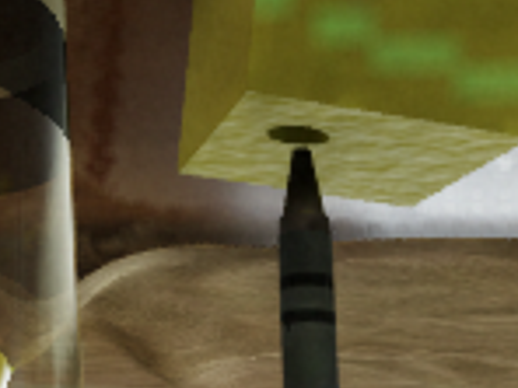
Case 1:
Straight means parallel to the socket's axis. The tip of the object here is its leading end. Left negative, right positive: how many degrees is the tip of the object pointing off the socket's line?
-6.3°
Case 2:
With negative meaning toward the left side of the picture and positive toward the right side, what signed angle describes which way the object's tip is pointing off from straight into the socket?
-6.3°
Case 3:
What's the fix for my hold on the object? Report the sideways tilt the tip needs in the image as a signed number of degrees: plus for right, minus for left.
6.3°
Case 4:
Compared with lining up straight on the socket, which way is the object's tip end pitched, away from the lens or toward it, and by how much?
Away from the lens, 8.4°
